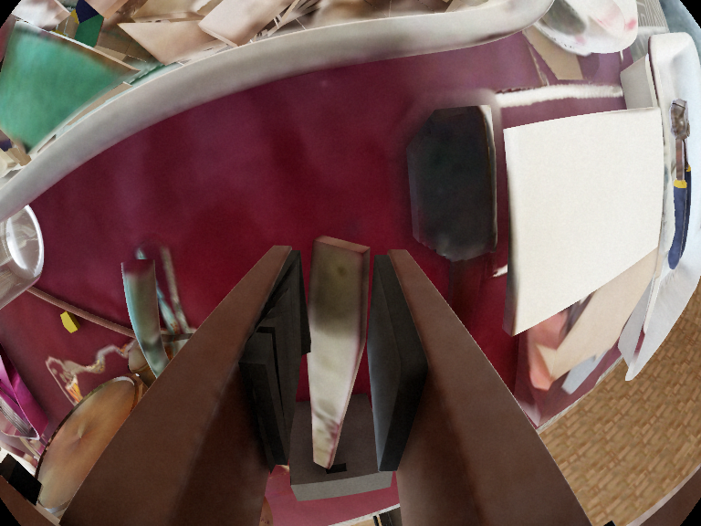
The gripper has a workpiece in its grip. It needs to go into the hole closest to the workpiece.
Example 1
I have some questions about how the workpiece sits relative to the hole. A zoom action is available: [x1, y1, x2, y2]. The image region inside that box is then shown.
[260, 390, 360, 490]
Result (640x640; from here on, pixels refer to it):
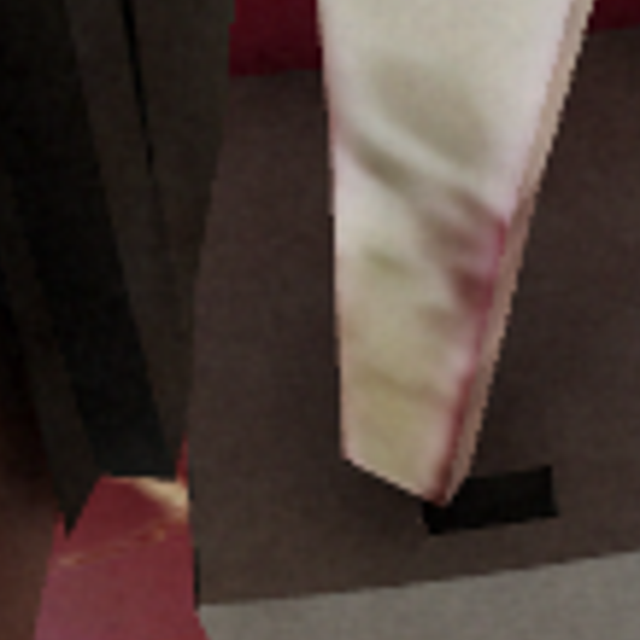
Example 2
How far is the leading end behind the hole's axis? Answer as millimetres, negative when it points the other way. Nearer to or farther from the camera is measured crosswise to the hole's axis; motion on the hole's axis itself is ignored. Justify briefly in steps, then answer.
Leading end at (405, 465), hole at (488, 501)
Gap along the axis ≈ 4.7 mm
Pushed straight in, it lands at (411, 493)
Its miss has a component of 17.6 px away from the viewer
Scale that way ≈ 10.32 px/mm
Offset = 17.6 / 10.32 = 1.7 mm
Final answer: +1.7
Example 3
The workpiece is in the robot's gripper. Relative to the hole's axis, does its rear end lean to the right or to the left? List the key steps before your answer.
Leading end at (405, 465)
50 mm back along its center line: (429, 142)
If it were straight, that would be at (326, 48)
The difference has a component of 88.2 px to the right
At about 17.47 px/mm, that's 88.2 / 17.47 = 5.0 mm
Its rear end leans asin(5.0 / 50) = 6° that way, so its leading end points to the left
Final answer: Right
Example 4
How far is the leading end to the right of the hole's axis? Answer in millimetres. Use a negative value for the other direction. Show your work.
Leading end at (405, 465), hole at (488, 501)
Gap along the axis ≈ 4.7 mm
Pushed straight in, it lands at (411, 493)
Its miss has a component of 74.5 px to the left
Scale that way ≈ 12.9 px/mm
Offset = 74.5 / 12.9 = 5.8 mm
Final answer: -5.8
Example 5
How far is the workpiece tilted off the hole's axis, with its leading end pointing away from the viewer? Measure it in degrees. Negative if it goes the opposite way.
+9
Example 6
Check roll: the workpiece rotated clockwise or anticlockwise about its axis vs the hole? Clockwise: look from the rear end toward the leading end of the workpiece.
Clockwise
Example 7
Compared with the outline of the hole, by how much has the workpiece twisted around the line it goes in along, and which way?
Clockwise, 38°.
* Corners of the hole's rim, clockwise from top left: (415, 484), (551, 465), (563, 516), (424, 536)
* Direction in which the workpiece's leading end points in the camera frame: [-0.10, 0.88, 0.47]
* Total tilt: 11°
